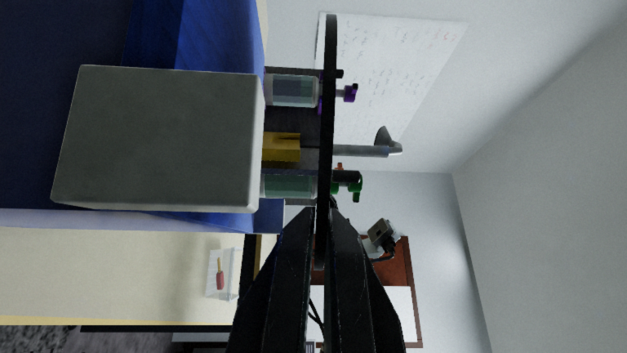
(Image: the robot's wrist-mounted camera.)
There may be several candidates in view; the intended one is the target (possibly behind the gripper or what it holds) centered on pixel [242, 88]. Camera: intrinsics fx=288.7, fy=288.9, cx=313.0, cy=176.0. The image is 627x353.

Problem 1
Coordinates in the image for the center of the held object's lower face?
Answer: (319, 147)
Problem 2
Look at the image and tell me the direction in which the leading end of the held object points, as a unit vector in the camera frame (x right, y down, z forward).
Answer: [-1.00, -0.05, 0.02]
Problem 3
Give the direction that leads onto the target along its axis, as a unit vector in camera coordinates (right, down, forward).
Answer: [-1.00, -0.04, -0.06]
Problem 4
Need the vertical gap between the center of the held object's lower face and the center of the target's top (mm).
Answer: 34.3
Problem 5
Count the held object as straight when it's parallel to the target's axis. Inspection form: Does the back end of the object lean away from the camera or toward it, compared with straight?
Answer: The back end leans 5° toward the camera.
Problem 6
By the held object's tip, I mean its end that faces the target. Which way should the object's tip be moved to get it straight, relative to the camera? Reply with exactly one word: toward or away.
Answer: toward
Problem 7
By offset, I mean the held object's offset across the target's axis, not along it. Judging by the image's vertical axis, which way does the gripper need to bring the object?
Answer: Up
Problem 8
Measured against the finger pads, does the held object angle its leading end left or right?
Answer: left
